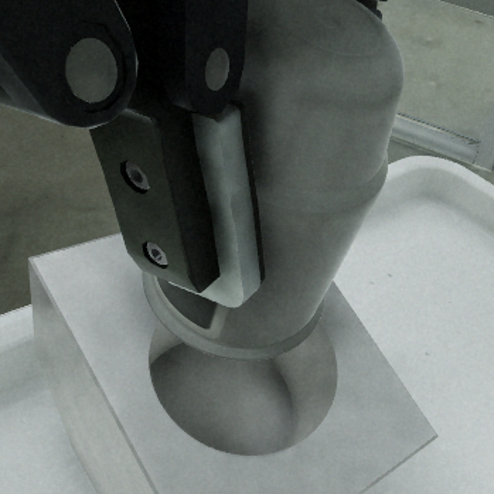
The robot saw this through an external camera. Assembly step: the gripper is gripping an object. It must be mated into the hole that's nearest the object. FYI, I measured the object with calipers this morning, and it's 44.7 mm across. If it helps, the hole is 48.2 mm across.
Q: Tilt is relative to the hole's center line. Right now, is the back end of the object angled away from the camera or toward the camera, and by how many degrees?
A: Away from the camera, 2 degrees

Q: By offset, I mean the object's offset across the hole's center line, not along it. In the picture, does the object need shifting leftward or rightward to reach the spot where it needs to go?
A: It needs shifting rightward.

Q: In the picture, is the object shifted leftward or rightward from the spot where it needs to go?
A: It's shifted leftward.

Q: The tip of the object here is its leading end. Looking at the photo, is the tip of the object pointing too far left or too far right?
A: It's pointing too far right.

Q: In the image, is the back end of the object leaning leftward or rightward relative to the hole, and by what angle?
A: Leftward, 4°

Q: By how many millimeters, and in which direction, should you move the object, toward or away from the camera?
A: 12 mm toward the camera

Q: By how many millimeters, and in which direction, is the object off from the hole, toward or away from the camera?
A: 12 mm away from the camera

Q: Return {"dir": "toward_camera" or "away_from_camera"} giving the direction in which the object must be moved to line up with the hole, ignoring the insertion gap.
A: {"dir": "toward_camera"}
